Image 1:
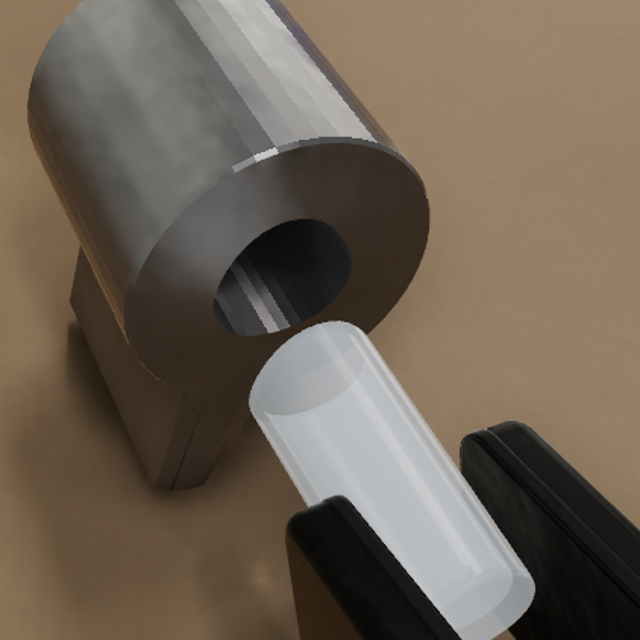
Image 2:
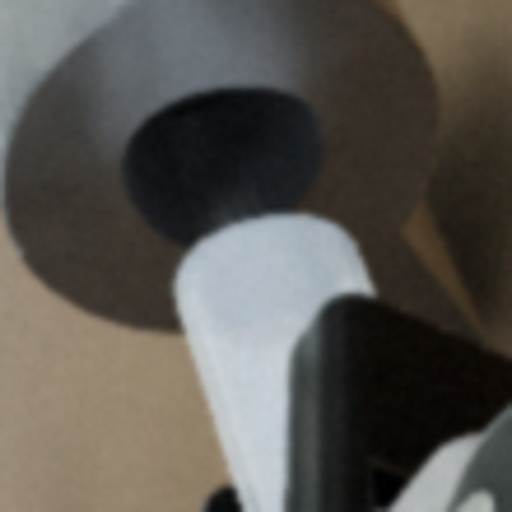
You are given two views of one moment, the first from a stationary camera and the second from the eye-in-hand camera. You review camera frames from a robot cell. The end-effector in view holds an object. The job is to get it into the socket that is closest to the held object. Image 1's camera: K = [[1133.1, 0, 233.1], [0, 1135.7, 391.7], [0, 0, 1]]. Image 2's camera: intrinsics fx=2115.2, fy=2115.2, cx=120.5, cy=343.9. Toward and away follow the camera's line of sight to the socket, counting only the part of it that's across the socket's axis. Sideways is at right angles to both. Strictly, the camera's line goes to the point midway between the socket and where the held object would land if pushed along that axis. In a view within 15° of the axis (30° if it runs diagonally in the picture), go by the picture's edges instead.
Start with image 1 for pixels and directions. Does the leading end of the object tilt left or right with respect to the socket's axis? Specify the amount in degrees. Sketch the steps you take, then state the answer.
Leading end at x=312, y=373
30 mm back along its center line: x=449, y=587
If it were straight, that would be at x=444, y=591
The difference has a component of 6.8 px right
At about 10.34 px/mm, that's 6.8 / 10.34 = 0.7 mm
Its tail end leans asin(0.7 / 30) = 1° that way, so its leading end points left
Answer: Left, 1 degree
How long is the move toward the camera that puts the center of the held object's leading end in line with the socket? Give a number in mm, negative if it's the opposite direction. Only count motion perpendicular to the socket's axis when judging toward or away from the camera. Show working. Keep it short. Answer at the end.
Image 1: leading end at x=312, y=373, socket at x=284, y=280
Image 2: leading end at x=266, y=285, socket at x=224, y=168
Let g be the gap along the axis, d the offset away from image 1's camera, and s the offset to the right in image 1
s ≈ -2.8 mm
In image 1 it looks 10.5 mm out along the axis: 0.77 g + 0.63 d + 0.01 s = 10.5
In image 2 it looks 0.2 mm across the axis (right is positive): 0.93 d + 0.36 s = 0.2
Solving: g = 12.6 mm, d = 1.3 mm
Answer: 1.3
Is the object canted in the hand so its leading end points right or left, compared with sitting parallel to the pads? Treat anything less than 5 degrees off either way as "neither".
neither
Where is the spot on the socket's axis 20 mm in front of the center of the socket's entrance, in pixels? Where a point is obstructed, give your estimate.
x=360, y=403
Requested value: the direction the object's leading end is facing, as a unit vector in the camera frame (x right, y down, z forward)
[-0.40, -0.70, 0.59]
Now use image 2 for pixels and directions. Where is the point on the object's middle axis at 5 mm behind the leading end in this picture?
x=280, y=323
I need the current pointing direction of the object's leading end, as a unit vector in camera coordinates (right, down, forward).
[-0.17, -0.65, 0.74]
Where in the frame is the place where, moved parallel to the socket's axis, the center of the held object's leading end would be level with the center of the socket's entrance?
x=234, y=193
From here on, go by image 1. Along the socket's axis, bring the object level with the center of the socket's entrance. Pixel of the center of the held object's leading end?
x=267, y=299
